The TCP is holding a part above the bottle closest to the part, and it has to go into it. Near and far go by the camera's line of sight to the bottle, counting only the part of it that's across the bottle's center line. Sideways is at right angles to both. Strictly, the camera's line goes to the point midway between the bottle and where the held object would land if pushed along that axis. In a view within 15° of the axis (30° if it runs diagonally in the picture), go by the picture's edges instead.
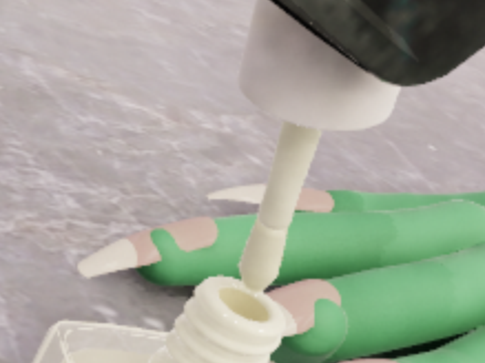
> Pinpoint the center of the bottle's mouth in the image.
(244, 303)
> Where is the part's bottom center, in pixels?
(252, 286)
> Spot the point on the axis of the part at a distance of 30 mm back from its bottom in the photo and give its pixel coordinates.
(320, 66)
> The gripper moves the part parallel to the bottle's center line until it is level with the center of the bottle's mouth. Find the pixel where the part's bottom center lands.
(243, 300)
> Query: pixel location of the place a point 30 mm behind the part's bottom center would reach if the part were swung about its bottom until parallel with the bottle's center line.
(398, 75)
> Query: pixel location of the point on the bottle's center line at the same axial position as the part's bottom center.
(254, 289)
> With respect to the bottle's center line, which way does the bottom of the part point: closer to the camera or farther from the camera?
farther
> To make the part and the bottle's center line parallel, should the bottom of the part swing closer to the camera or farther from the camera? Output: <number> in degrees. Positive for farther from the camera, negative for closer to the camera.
-12
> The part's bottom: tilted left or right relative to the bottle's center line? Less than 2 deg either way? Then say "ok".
right
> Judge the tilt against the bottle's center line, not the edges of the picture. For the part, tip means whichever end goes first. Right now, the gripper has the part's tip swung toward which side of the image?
Right
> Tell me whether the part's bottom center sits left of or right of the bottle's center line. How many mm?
left, 0.3 mm
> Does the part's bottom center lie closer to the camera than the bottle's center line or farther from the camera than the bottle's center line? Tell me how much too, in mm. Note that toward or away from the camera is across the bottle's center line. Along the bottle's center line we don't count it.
farther, 0.4 mm
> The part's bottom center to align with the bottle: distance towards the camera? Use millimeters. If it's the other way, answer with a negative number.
+0.4
